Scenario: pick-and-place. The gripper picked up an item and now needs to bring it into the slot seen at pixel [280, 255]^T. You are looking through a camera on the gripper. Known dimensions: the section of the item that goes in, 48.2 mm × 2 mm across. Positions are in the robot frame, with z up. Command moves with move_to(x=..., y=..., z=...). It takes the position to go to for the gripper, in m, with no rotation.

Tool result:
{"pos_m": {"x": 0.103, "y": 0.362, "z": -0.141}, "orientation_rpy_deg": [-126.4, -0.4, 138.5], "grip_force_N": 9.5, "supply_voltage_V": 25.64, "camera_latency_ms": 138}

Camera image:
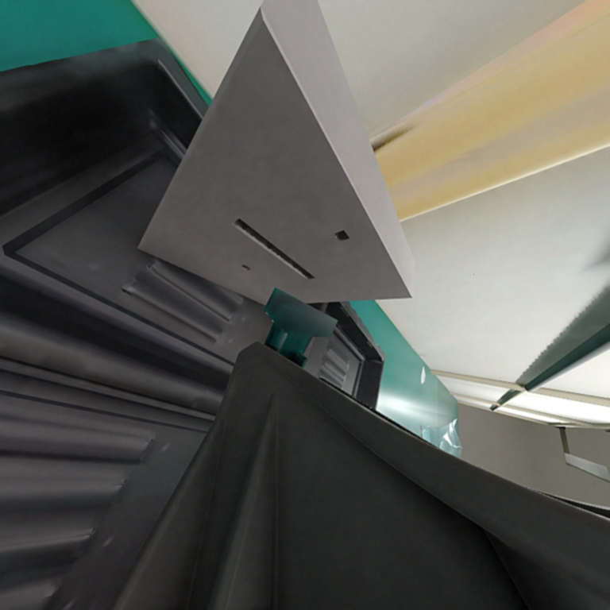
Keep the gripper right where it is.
move_to(x=0.103, y=0.362, z=-0.141)
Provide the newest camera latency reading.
138 ms
